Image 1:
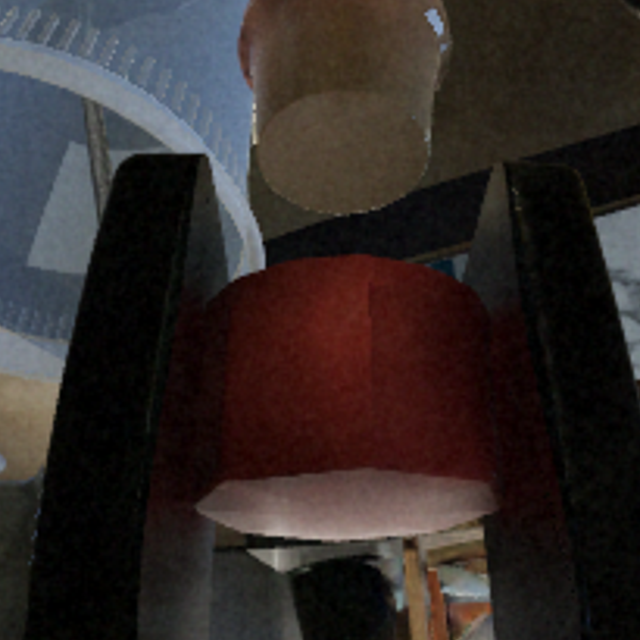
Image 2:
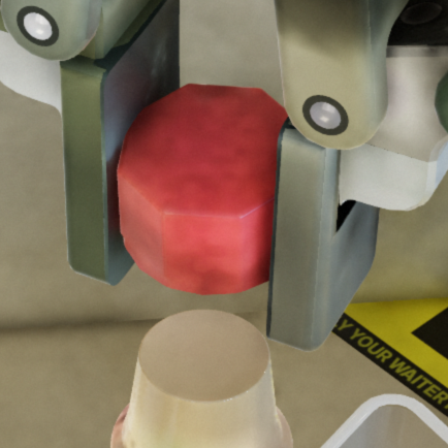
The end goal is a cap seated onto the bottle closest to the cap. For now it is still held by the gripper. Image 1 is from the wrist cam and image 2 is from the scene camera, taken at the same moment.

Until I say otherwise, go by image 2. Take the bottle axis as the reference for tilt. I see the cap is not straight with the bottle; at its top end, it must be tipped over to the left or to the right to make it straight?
It must be tipped to the right.
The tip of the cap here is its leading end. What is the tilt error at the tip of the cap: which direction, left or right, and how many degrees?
Right, 2°
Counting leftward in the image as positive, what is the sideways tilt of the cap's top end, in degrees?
2°
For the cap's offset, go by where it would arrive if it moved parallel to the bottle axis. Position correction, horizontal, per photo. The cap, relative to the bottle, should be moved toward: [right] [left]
Left
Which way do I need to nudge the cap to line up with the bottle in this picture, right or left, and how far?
Left, 1.0 mm
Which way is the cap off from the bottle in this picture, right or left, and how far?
Right, 1.0 mm
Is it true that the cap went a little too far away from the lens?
Yes
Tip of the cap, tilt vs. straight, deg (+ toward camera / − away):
-5°
